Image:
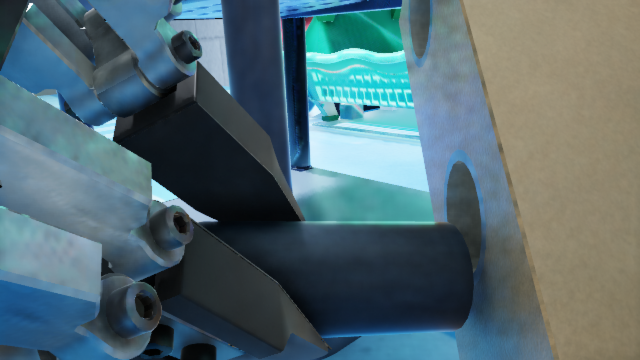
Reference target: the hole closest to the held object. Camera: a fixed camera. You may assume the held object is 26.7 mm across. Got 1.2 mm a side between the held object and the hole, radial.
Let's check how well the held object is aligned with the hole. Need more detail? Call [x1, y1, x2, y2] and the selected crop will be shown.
[230, 50, 540, 360]
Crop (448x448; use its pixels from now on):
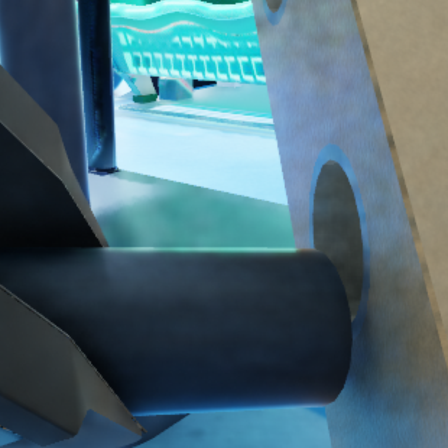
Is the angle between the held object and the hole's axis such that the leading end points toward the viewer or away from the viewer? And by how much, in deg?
12° away
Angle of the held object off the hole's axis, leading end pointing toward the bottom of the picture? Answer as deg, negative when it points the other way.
+3
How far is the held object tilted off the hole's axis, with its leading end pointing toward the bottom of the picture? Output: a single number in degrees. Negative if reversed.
+3
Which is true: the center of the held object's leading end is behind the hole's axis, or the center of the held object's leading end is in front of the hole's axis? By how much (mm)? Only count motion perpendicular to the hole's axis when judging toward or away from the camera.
0.5 mm in front
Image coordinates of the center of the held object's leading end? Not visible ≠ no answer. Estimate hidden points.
[312, 325]
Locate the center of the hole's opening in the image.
[335, 242]
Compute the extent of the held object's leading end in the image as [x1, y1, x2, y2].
[280, 248, 352, 405]
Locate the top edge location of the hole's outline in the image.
[326, 160]
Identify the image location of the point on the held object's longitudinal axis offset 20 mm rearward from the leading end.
[202, 328]
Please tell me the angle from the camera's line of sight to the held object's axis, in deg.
64
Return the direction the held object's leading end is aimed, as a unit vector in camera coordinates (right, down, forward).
[0.98, 0.02, 0.21]
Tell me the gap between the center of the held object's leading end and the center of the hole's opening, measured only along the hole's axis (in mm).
5.5
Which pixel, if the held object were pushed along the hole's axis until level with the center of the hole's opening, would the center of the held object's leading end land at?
[344, 323]
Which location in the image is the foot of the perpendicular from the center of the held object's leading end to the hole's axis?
[304, 244]
